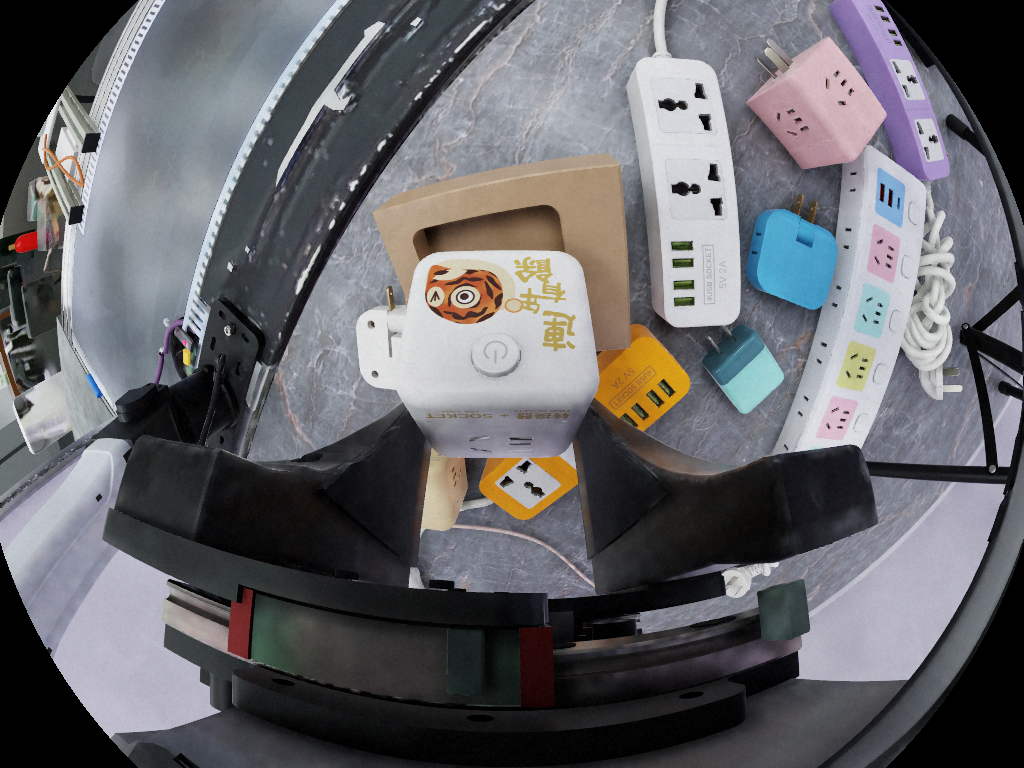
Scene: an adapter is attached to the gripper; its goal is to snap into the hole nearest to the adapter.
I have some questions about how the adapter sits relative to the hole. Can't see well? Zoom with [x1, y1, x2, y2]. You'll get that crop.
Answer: [260, 150, 670, 560]
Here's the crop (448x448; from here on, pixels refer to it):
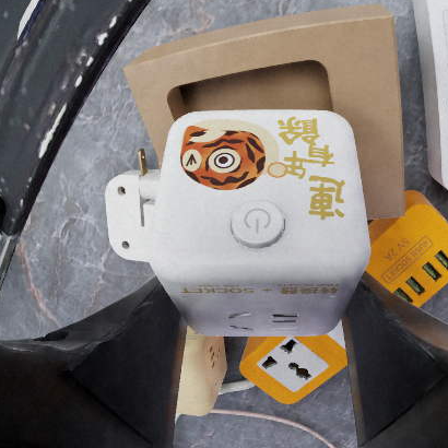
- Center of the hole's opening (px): [259, 144]
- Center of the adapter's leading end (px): [262, 161]
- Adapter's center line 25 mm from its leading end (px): [261, 219]
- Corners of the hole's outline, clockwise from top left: [162, 89], [325, 57], [346, 198], [209, 215]
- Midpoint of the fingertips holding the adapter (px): [262, 253]
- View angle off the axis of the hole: 28.9 degrees
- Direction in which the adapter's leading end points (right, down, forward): [-0.01, -0.89, 0.45]
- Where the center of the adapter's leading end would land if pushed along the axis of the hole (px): [266, 142]
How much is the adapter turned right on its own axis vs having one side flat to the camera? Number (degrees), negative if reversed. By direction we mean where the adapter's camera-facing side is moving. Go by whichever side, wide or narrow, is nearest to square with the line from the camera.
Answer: -1.7
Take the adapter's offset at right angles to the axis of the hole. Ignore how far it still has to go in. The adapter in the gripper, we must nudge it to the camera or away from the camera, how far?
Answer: Away from the camera, 1.6 mm.
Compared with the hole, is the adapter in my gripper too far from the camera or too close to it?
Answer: It's too close to the camera.
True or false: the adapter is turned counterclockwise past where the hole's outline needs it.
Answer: False
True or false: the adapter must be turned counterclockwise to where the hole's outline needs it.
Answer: True
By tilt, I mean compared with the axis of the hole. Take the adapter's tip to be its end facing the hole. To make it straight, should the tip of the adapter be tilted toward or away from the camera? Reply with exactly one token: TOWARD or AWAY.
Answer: AWAY
